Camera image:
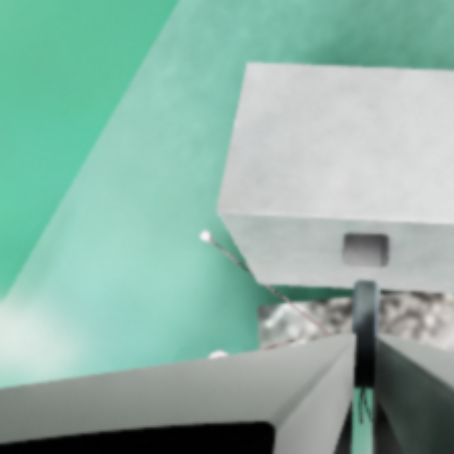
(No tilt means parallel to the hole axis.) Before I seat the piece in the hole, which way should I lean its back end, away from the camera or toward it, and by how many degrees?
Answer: Toward the camera, by 17.0 degrees.
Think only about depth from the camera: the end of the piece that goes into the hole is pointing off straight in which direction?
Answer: Toward the camera
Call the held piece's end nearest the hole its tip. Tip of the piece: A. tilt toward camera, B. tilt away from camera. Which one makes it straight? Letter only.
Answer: B
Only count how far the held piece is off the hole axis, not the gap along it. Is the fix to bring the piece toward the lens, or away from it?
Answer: Away from the lens, 2 mm.
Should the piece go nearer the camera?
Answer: No
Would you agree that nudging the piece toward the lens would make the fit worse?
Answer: Yes
